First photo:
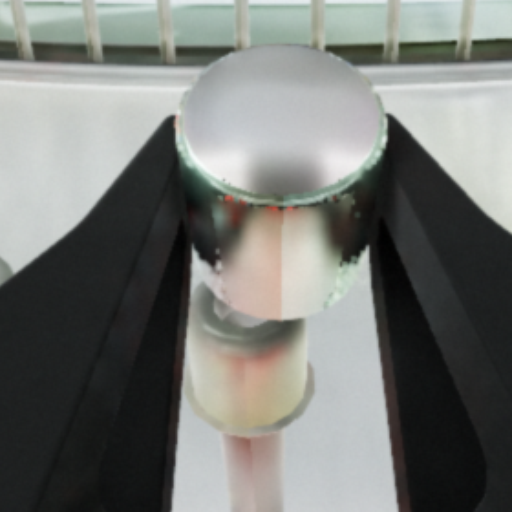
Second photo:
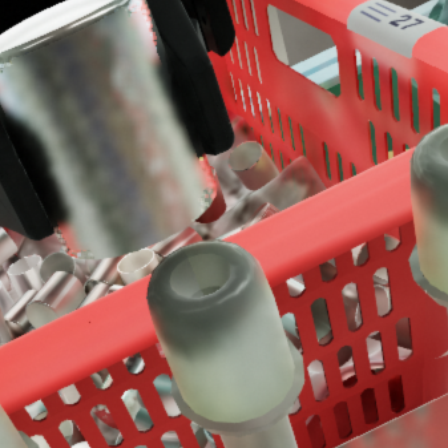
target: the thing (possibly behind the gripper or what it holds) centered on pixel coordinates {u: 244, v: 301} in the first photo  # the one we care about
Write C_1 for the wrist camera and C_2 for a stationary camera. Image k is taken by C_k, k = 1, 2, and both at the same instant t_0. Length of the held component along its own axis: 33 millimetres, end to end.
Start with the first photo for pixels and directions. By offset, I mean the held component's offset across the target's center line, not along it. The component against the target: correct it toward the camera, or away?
away
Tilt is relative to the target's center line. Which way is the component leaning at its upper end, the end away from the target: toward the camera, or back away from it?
Toward the camera
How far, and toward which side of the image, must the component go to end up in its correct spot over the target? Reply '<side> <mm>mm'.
left 6mm
